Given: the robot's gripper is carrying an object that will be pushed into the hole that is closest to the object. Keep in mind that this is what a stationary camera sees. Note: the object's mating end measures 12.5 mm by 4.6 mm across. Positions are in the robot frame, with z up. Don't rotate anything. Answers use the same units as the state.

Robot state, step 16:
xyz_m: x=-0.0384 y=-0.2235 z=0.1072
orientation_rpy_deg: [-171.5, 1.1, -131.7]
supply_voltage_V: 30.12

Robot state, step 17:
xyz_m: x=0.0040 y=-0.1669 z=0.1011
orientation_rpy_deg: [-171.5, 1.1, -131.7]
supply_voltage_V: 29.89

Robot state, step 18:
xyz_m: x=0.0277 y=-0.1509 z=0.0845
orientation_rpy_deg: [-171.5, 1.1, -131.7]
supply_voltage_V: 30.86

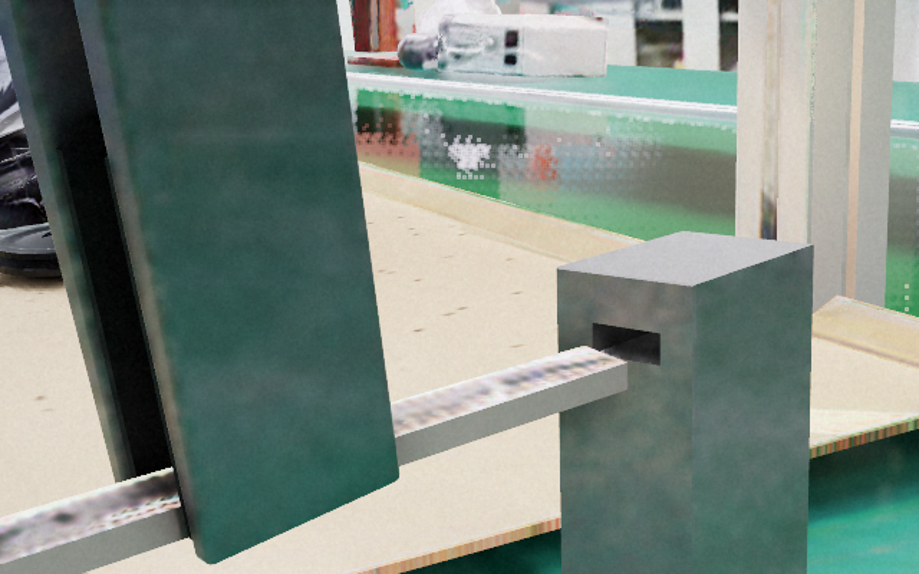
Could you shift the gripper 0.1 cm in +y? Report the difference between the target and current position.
x=0.0000 y=0.0010 z=0.0000

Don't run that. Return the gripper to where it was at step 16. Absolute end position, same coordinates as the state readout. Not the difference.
x=-0.0384 y=-0.2235 z=0.1072
